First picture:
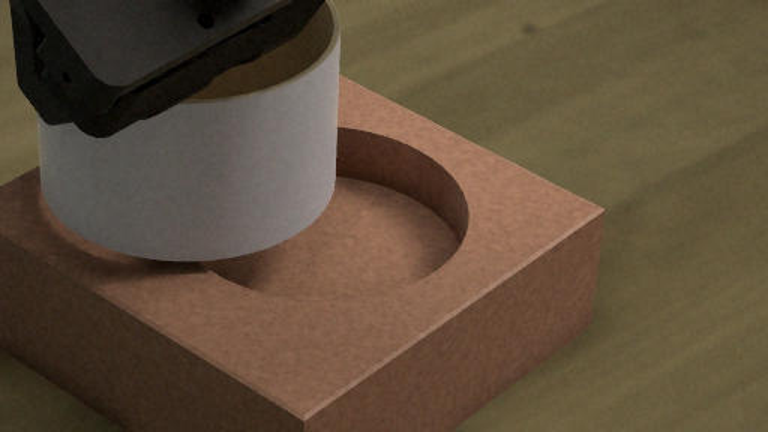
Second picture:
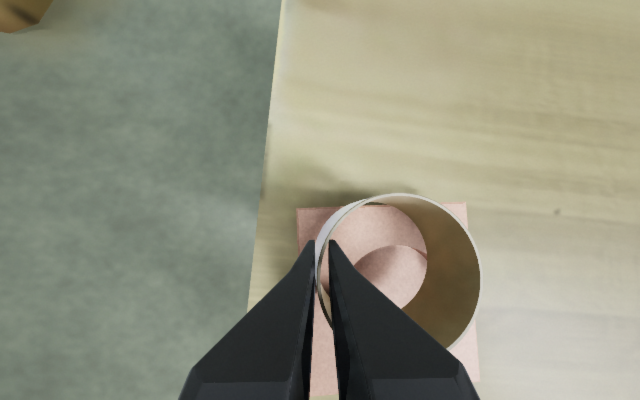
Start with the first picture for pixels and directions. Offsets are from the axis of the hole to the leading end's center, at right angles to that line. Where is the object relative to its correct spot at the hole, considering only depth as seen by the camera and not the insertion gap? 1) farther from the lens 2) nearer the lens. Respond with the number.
1
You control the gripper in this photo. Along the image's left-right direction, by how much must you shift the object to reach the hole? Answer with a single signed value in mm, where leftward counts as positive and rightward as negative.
-35.5 mm
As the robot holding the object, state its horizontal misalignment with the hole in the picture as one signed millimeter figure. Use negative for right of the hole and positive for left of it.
+35.5 mm
